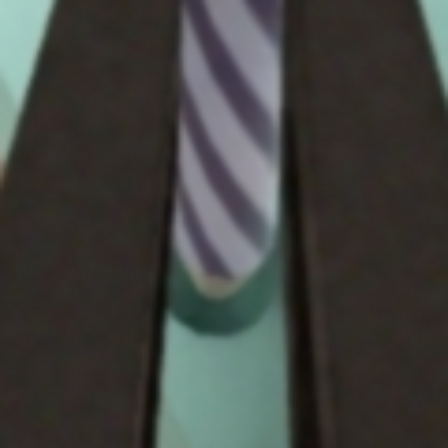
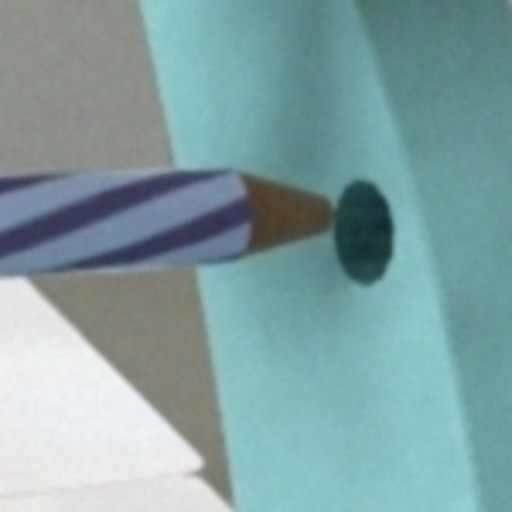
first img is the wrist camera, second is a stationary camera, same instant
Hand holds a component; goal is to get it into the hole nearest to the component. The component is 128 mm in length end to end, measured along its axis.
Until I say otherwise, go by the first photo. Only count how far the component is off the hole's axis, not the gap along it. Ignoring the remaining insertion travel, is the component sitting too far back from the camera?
No.

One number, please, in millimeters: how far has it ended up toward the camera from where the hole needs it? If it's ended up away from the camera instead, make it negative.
+1.9 mm
